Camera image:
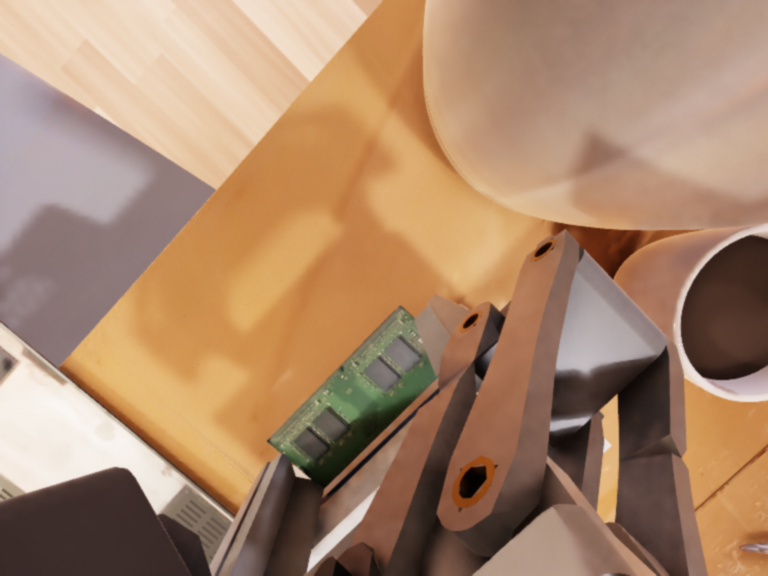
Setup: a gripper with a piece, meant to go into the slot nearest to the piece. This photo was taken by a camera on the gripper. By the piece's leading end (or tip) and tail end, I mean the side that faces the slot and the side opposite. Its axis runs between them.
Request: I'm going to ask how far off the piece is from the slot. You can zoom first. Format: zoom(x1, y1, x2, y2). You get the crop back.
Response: zoom(270, 290, 510, 530)
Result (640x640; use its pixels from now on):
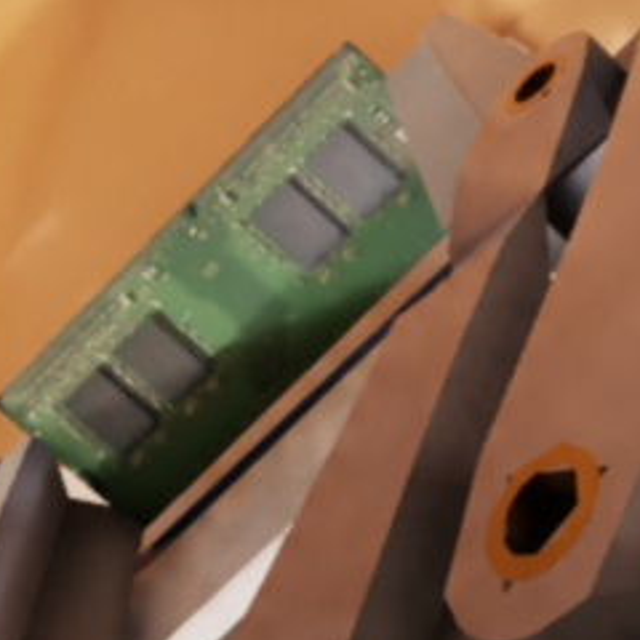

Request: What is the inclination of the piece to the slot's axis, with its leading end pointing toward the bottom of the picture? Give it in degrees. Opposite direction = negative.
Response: -0.7

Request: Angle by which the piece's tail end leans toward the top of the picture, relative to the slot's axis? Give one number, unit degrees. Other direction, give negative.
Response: -0.7

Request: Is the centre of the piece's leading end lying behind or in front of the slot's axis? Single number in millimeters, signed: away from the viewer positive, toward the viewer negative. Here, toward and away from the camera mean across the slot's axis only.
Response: 2

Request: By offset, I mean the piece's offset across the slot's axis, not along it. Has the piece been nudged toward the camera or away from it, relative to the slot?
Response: Away from it

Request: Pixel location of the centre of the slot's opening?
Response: (336, 377)

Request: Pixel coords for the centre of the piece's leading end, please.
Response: (316, 361)

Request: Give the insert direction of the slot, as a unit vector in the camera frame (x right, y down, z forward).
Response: [0.71, 0.70, 0.12]

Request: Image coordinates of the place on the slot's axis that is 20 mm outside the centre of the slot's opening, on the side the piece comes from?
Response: (231, 280)

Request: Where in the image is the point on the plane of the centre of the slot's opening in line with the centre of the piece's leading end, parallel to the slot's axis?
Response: (330, 374)
